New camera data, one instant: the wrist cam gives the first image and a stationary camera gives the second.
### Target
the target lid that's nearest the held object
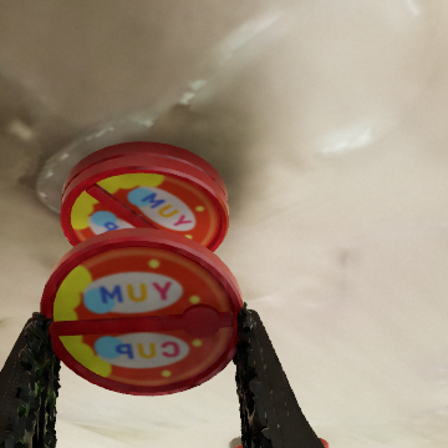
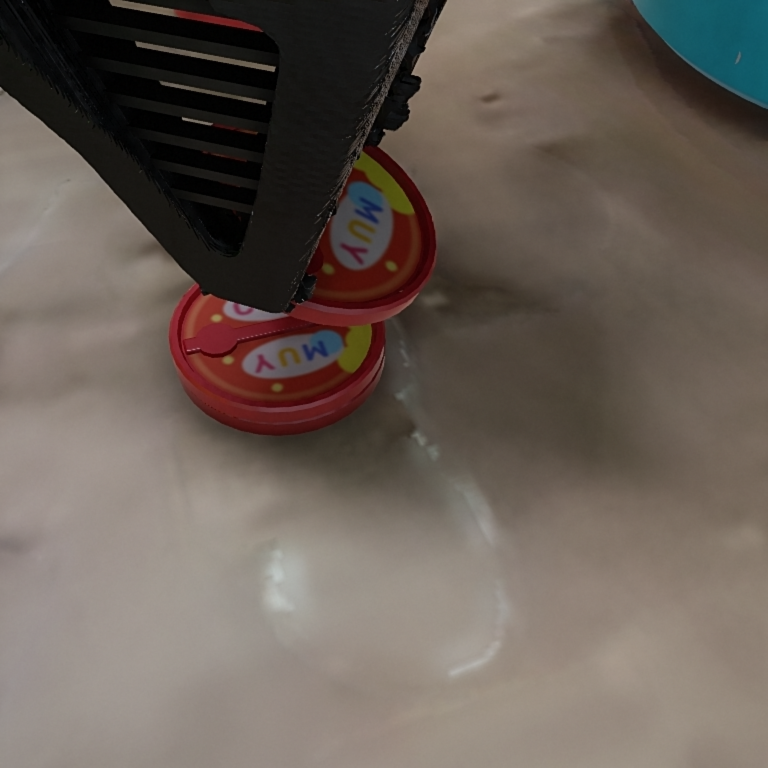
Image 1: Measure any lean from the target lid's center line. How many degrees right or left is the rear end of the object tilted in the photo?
2° left.
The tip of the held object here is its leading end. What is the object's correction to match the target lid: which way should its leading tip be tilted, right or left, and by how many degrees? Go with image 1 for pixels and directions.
Left, 2 degrees
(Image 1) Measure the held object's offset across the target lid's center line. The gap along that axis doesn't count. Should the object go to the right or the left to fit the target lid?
It should go to the left.
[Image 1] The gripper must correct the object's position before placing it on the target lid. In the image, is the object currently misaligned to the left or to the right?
To the right
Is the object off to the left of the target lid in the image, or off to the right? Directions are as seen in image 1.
It's off to the right.
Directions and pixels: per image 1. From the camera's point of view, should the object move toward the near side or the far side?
Toward the far side.
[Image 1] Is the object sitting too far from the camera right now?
No
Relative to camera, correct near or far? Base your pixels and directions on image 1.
Far
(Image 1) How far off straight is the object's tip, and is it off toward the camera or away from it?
21°, away from the camera
